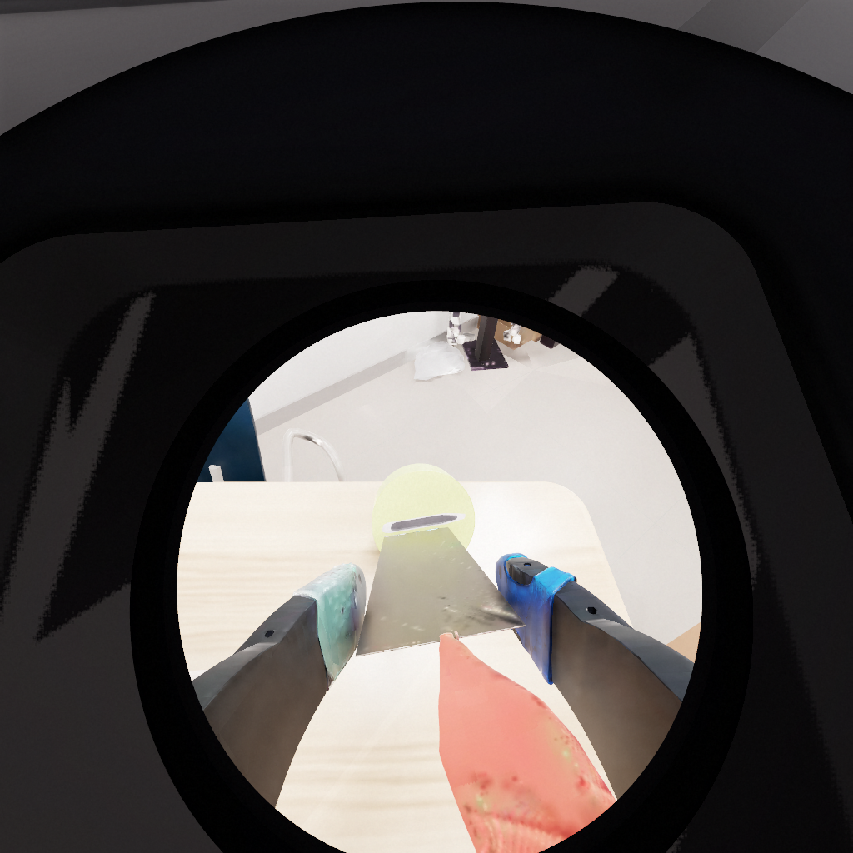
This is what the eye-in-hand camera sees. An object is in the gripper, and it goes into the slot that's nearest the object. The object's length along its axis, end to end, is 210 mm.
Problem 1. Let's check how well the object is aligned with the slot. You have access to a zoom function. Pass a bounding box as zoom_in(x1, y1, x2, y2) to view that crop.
zoom_in(170, 440, 500, 770)
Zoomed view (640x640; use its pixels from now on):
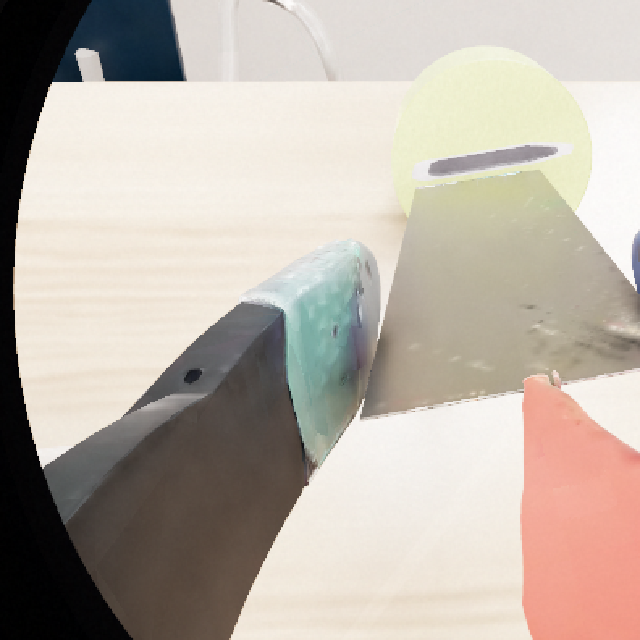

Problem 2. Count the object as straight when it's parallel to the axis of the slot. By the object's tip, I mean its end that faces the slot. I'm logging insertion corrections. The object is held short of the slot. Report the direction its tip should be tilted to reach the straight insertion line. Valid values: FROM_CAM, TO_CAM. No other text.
TO_CAM

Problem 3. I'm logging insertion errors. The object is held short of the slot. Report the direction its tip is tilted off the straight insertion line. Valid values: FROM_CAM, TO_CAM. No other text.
FROM_CAM
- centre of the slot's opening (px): [493, 159]
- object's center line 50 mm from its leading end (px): [489, 210]
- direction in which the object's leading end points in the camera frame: [-0.10, 0.12, 0.99]
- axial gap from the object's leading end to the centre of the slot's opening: 19.6 mm
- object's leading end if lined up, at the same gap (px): [499, 175]
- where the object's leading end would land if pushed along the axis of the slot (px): [473, 162]
